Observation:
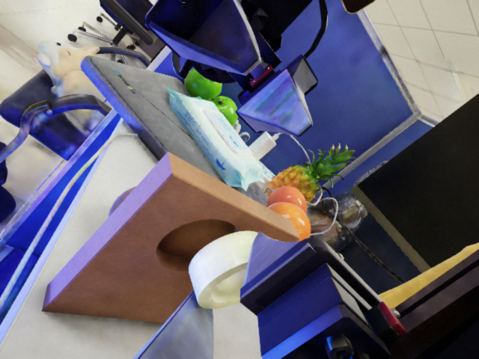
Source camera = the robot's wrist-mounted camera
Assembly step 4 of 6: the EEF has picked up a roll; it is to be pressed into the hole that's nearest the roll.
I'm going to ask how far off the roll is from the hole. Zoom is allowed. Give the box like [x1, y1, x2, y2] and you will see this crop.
[110, 120, 340, 350]
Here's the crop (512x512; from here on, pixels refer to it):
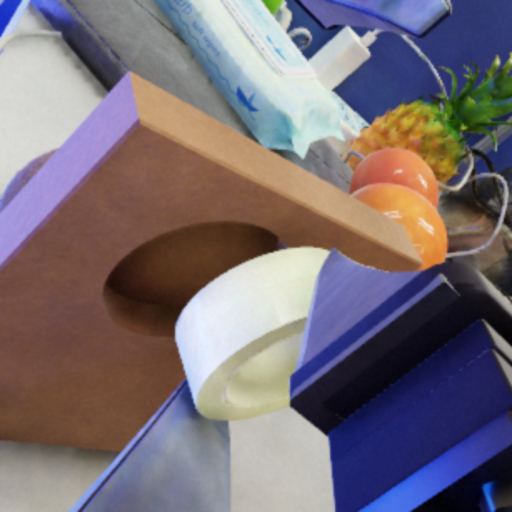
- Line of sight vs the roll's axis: 62 degrees
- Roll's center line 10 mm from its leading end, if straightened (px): (274, 339)

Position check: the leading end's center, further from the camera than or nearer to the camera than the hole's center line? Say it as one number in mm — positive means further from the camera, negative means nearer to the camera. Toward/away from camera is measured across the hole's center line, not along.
-0.8

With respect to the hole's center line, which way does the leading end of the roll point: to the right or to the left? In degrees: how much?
6 degrees left
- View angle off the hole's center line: 55 degrees
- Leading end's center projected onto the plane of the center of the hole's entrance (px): (251, 265)
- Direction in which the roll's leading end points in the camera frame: [-0.39, -0.66, 0.64]
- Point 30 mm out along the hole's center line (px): (225, 389)
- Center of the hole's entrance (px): (200, 283)
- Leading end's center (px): (263, 304)
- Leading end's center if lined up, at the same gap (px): (209, 323)

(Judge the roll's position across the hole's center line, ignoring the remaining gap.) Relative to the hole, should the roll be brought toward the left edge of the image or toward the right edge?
It should be brought toward the left edge.

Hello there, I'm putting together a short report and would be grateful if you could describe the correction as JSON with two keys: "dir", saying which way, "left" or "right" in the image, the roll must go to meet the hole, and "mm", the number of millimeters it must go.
{"dir": "left", "mm": 14.1}

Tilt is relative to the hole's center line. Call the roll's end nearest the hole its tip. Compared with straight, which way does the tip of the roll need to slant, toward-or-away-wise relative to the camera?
Away from the camera

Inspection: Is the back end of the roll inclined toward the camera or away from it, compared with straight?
The back end is inclined 4° away from the camera.
